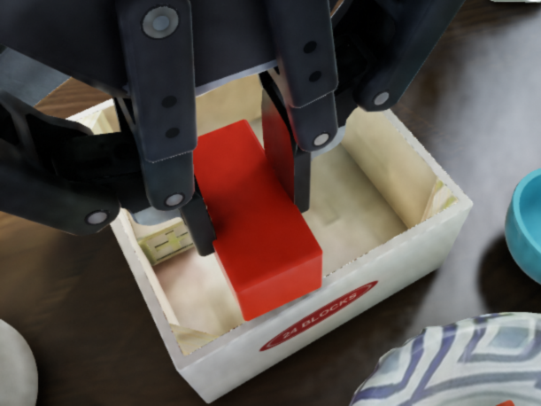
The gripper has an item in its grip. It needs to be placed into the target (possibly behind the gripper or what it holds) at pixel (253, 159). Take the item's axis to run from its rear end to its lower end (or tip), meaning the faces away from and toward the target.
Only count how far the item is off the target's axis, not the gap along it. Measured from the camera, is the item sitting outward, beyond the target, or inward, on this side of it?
Inward

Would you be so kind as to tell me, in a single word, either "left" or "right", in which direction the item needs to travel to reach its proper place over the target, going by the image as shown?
right

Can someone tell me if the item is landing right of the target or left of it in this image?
It's landing left of it.

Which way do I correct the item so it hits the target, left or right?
right
